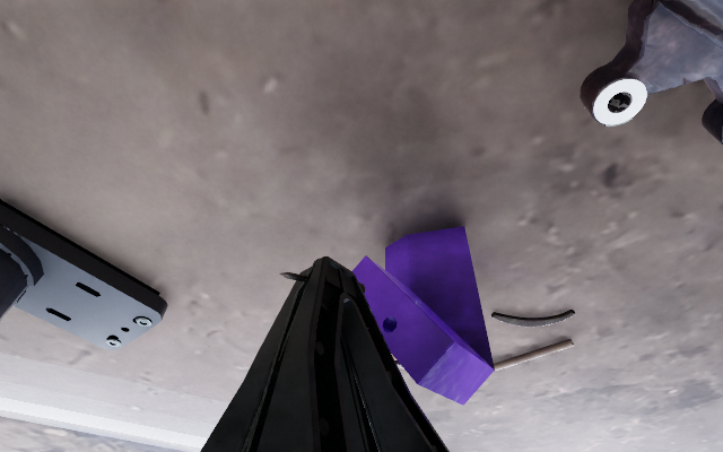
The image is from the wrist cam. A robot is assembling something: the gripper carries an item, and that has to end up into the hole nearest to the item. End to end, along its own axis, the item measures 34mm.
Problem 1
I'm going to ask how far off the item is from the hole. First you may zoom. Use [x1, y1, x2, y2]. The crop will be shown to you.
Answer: [270, 200, 500, 430]
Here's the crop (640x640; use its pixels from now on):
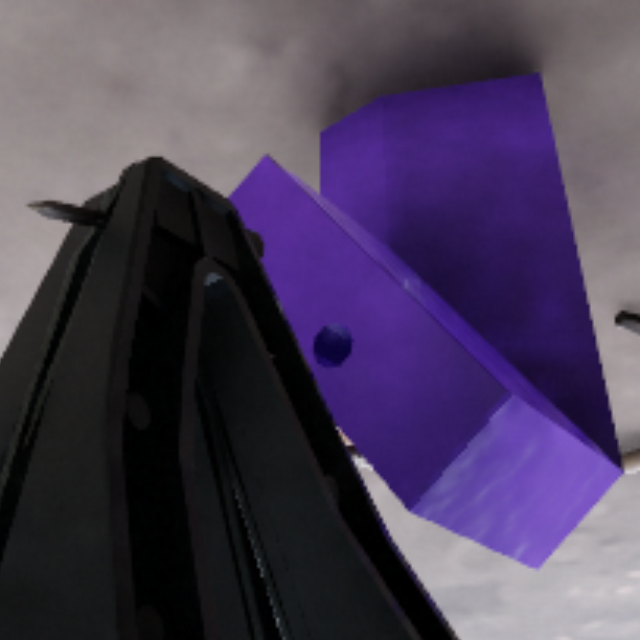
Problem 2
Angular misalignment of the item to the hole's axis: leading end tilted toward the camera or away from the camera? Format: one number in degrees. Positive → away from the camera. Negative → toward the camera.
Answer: 9
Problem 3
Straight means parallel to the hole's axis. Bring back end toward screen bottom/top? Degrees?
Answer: Toward screen top, 12°
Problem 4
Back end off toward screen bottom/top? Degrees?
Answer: Toward screen bottom, 12°
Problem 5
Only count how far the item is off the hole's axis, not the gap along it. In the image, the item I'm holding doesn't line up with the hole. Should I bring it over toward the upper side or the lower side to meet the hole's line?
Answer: lower
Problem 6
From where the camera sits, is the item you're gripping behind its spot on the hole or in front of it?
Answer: In front
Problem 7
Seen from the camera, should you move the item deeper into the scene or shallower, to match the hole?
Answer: Deeper
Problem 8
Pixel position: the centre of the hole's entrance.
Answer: [332, 345]
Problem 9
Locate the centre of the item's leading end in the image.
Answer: [248, 249]
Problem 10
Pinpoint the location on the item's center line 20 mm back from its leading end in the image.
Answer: [130, 225]
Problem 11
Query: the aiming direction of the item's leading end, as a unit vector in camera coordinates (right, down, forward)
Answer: [0.55, 0.23, 0.81]
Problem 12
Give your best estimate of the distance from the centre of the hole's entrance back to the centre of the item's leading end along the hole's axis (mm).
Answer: 30 mm
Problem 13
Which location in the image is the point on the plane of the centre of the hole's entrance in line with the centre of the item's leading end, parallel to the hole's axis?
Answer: [382, 337]
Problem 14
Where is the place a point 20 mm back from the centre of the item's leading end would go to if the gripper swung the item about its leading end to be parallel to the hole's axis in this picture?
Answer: [131, 172]
